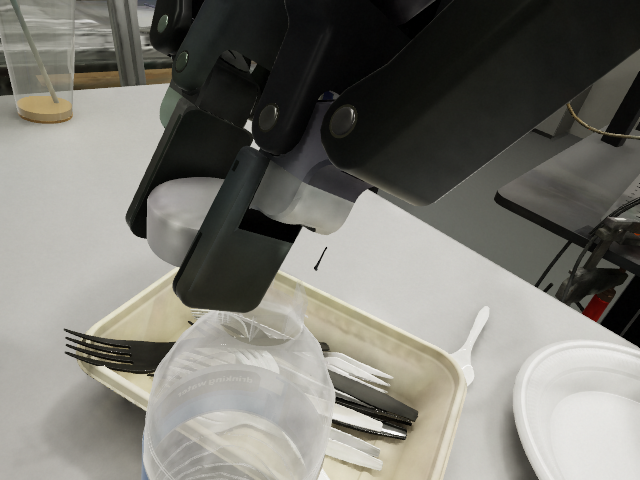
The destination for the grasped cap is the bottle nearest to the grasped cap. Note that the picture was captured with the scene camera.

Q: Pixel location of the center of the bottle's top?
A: (266, 290)

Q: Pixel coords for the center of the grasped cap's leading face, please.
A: (207, 241)

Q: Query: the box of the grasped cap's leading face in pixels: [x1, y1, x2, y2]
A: [146, 213, 263, 274]

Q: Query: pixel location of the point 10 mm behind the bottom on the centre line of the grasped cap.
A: (209, 207)

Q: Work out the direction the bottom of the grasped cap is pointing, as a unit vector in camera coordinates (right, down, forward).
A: [-0.19, 0.85, 0.49]

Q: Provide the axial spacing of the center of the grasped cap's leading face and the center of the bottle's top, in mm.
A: 12.3 mm

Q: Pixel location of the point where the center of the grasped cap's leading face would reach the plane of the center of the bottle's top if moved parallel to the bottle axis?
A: (203, 278)

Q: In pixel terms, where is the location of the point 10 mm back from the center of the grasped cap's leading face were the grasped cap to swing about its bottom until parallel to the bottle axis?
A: (210, 208)

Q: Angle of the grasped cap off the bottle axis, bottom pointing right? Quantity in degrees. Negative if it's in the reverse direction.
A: +1

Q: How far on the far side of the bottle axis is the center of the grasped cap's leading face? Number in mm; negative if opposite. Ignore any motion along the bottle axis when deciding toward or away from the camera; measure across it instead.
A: +1.6

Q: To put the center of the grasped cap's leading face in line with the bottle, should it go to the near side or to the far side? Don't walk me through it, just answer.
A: near side

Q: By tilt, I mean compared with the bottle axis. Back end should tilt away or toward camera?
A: toward

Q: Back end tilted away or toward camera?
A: away
